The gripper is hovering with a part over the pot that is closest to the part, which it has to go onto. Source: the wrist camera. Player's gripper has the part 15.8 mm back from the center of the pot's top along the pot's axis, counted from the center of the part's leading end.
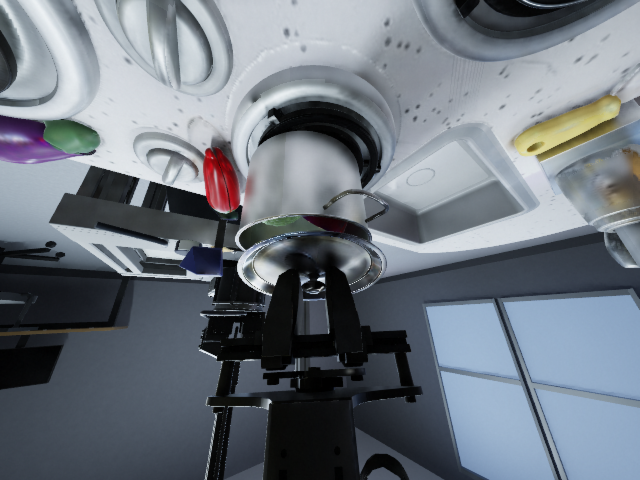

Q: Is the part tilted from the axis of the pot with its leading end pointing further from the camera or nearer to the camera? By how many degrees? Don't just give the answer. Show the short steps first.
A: If it were straight, the part would be seen about 77° from end-on
It's seen about 62° from end-on
Its rear end leans 77 - 62 = 15° nearer to the camera, so its leading end points further from the camera
Answer: 15 degrees further
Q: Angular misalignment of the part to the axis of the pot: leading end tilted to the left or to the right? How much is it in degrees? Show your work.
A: Leading end at [313, 268]
10 mm back along its center line: [313, 282]
If it were straight, that would be at [313, 283]
The difference has a component of 0.1 px to the left
At about 1.49 px/mm, that's 0.1 / 1.49 = 0.1 mm
Its rear end leans asin(0.1 / 10) = 1° that way, so its leading end points to the right
Answer: 1 degree right
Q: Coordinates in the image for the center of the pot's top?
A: [305, 246]
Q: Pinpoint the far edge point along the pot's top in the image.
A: [306, 263]
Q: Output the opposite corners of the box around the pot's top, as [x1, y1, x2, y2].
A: [234, 214, 371, 263]
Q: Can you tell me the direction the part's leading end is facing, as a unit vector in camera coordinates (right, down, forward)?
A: [-0.04, -0.81, 0.59]
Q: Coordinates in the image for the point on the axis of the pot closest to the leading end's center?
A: [305, 268]
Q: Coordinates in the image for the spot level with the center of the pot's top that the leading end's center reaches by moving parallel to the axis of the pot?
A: [312, 247]
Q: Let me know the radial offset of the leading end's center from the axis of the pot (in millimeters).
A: 5.6
